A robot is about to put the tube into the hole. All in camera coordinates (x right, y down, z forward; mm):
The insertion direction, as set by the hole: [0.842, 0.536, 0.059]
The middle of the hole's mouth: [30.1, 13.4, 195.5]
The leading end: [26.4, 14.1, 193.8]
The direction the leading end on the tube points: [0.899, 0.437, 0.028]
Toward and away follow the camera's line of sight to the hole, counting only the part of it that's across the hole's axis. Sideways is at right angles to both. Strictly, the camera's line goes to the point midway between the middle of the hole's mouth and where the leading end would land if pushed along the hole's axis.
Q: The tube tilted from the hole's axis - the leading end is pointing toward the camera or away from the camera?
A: toward
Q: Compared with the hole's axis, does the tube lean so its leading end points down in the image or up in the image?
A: up
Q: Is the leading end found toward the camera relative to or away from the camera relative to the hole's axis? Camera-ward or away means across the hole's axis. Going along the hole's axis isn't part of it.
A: toward
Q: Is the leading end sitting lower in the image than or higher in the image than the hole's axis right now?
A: lower
